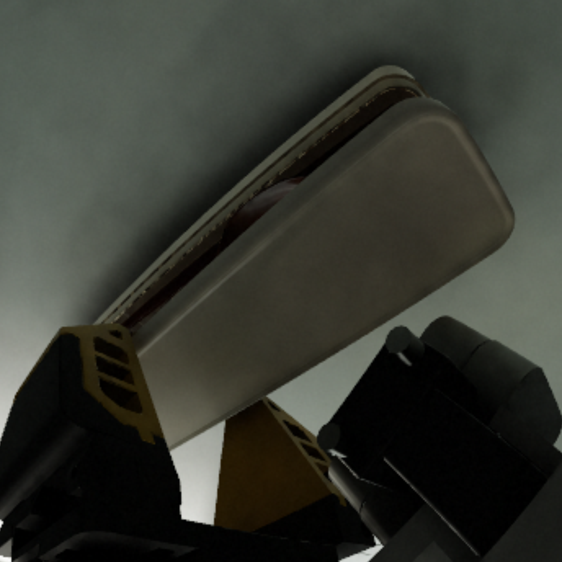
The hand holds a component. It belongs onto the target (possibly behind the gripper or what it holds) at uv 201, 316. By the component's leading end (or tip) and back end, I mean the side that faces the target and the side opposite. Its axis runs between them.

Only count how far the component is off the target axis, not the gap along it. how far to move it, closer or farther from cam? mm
farther, 2.2 mm

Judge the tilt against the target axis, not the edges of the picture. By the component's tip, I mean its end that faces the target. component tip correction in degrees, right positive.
12

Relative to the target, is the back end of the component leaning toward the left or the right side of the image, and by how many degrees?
Toward the right side, 12 degrees
